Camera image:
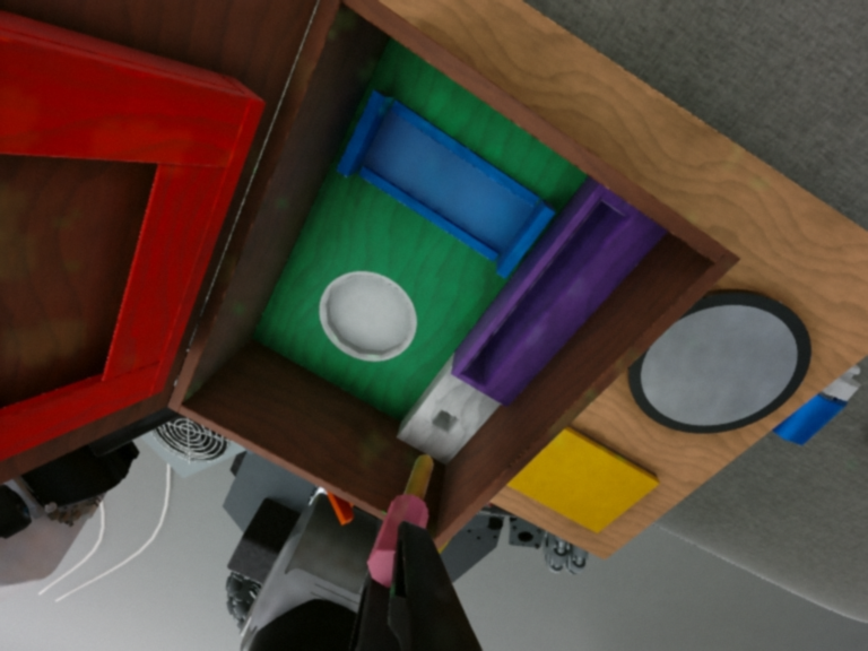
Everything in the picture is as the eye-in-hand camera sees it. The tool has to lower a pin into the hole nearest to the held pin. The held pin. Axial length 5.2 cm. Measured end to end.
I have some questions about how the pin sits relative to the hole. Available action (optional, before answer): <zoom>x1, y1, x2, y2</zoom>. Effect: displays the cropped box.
<zoom>330, 320, 540, 530</zoom>
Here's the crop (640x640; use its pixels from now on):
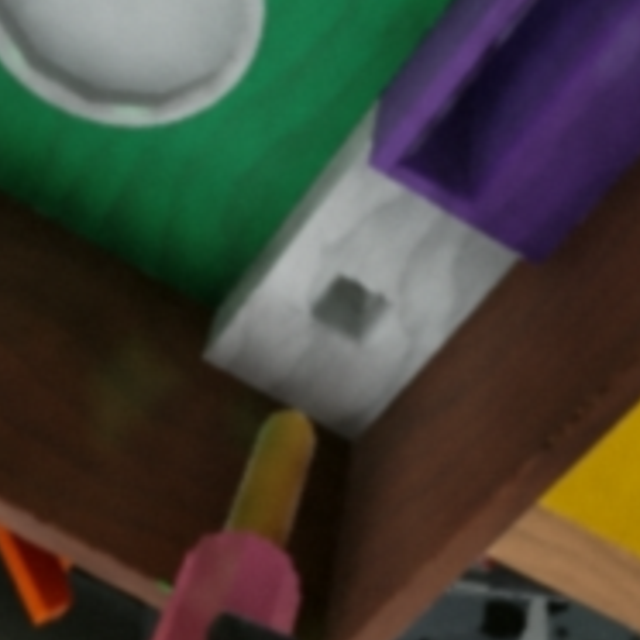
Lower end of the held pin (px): [293, 421]
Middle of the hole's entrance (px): [350, 309]
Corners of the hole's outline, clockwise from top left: [340, 274], [393, 305], [360, 343], [308, 314]
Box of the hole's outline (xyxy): [308, 274, 393, 343]
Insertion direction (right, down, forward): [0.13, -0.45, 0.88]
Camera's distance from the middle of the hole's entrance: 18.2 cm
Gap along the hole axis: 22 mm
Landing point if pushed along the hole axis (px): [317, 303]

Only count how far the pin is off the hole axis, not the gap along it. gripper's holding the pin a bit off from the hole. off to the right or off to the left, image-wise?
to the left

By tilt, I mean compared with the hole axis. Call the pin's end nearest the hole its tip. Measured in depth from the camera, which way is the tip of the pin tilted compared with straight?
Away from the camera

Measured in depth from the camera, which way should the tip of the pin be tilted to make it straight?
Toward the camera
